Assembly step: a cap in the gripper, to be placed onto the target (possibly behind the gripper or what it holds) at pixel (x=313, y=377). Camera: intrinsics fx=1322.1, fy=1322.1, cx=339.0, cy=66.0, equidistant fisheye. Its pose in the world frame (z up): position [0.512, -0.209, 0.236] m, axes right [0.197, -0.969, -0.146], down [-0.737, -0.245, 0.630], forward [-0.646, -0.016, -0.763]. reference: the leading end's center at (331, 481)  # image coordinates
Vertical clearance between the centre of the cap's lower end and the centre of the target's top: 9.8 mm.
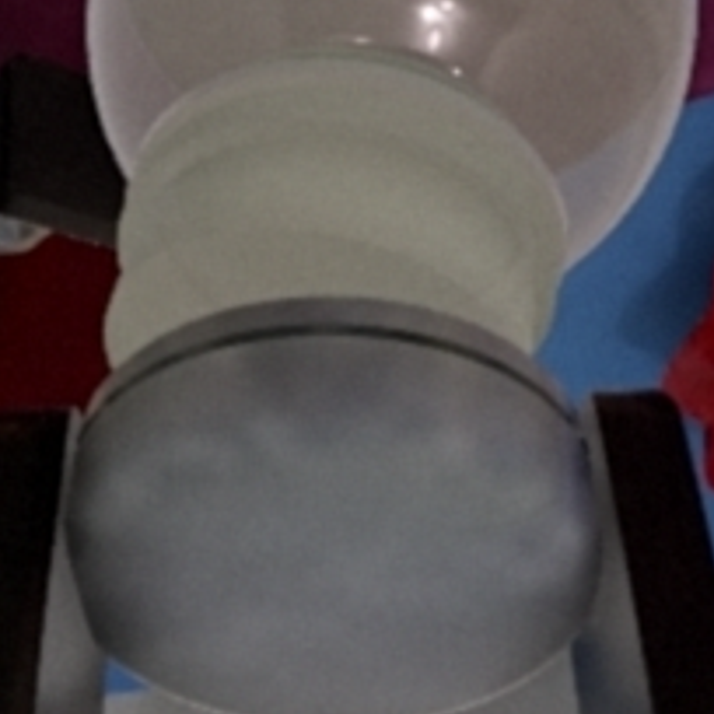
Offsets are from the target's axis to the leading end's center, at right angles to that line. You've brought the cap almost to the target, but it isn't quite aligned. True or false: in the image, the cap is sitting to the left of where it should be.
False
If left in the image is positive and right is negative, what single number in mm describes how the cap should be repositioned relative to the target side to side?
+3.0 mm
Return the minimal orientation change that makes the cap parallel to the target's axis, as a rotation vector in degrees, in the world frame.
[-6, -8, 0]
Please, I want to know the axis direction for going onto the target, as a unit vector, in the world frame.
[0.00, 0.00, -1.00]
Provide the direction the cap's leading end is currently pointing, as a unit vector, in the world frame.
[-0.15, 0.11, -0.98]
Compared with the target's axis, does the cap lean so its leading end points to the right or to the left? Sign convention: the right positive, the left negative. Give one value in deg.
-7.0
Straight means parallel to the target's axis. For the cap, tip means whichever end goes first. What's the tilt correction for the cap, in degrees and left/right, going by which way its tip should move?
7.0° right
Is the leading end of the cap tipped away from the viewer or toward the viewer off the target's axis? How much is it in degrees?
away, 8.0°
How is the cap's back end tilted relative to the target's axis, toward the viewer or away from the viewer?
toward
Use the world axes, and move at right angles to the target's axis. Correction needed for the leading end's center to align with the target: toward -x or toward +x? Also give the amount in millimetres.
-x, 0.6 mm
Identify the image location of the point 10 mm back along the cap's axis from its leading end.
(330, 586)
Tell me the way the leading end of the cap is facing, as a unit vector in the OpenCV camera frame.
[0.01, -0.54, 0.84]
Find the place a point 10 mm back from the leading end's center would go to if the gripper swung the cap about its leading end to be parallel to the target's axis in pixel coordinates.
(311, 594)
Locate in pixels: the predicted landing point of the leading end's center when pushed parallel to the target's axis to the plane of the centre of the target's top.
(350, 381)
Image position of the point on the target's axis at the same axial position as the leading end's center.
(292, 476)
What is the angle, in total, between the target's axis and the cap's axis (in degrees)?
10.6°
